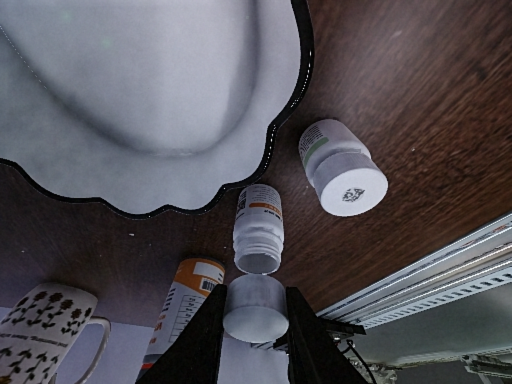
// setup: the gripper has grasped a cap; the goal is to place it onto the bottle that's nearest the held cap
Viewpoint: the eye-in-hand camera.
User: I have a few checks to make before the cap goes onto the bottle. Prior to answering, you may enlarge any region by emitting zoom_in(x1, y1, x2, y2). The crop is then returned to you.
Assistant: zoom_in(180, 230, 320, 370)
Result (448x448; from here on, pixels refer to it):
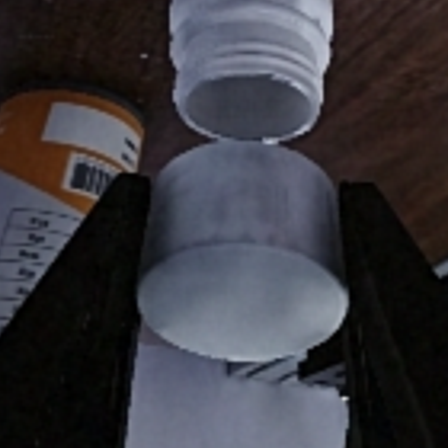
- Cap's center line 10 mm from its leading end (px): [242, 269]
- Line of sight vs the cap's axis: 56°
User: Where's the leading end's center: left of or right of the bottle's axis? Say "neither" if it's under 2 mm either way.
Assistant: neither
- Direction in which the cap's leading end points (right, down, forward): [0.03, -0.44, 0.90]
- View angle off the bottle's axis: 62°
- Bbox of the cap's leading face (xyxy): [152, 138, 337, 259]
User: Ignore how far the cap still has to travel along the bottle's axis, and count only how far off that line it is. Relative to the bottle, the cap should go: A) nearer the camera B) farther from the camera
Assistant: A
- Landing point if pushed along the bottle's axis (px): [247, 119]
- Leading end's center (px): [244, 203]
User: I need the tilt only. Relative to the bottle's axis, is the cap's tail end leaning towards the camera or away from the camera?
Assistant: Towards
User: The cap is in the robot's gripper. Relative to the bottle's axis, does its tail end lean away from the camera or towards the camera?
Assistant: Towards
